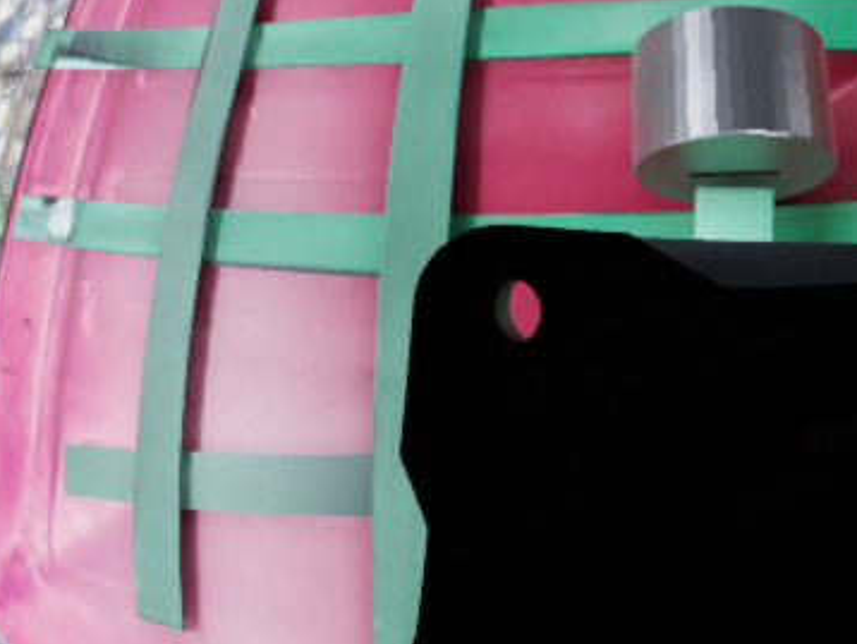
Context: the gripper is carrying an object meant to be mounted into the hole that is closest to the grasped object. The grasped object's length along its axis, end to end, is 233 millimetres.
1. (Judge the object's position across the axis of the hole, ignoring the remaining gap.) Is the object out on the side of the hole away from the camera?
Yes

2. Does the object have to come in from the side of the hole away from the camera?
Yes
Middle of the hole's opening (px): x=735, y=173
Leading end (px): x=734, y=187
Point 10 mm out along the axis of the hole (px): x=737, y=221
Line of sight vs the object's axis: 71.3°
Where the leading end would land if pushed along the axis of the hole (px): x=734, y=180
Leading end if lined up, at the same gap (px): x=735, y=181
